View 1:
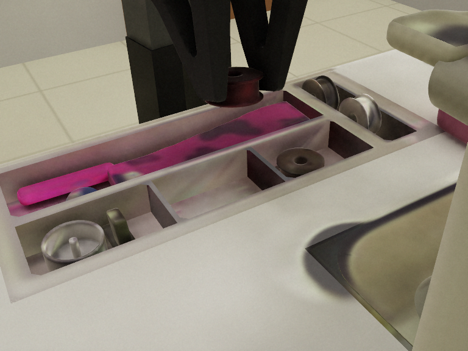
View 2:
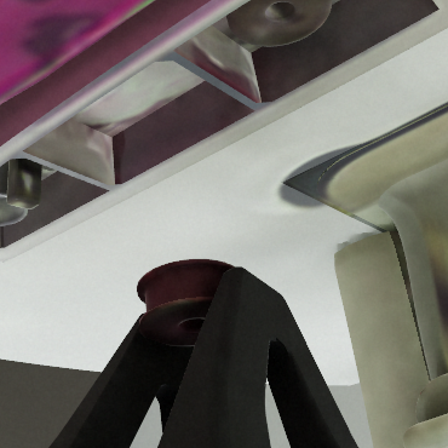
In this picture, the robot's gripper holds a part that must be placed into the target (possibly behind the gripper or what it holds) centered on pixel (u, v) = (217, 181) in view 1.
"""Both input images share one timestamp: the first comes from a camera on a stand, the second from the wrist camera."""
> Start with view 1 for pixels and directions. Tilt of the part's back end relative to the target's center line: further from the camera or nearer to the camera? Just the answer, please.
further
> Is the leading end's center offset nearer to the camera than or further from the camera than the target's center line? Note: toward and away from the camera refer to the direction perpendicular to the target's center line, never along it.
nearer
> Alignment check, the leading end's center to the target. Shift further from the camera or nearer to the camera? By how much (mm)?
further, 1.4 mm
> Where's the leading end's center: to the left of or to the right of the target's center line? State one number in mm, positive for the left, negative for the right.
-7.4
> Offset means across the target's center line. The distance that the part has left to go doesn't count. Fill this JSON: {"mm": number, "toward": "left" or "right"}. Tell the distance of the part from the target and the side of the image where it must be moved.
{"mm": 7.4, "toward": "left"}
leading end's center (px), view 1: [233, 98]
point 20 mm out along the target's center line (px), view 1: [214, 137]
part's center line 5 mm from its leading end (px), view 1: [233, 84]
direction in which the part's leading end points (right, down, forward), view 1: [0.03, 0.90, 0.43]
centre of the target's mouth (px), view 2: [135, 131]
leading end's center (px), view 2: [190, 285]
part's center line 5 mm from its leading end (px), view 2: [192, 308]
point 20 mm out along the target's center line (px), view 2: [143, 215]
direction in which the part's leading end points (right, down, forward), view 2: [-0.12, -0.73, 0.67]
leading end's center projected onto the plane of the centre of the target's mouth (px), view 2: [170, 127]
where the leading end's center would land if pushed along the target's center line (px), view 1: [236, 182]
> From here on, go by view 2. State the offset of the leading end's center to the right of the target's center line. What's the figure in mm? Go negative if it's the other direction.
7.5
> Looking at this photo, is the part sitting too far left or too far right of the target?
It's sitting too far right.
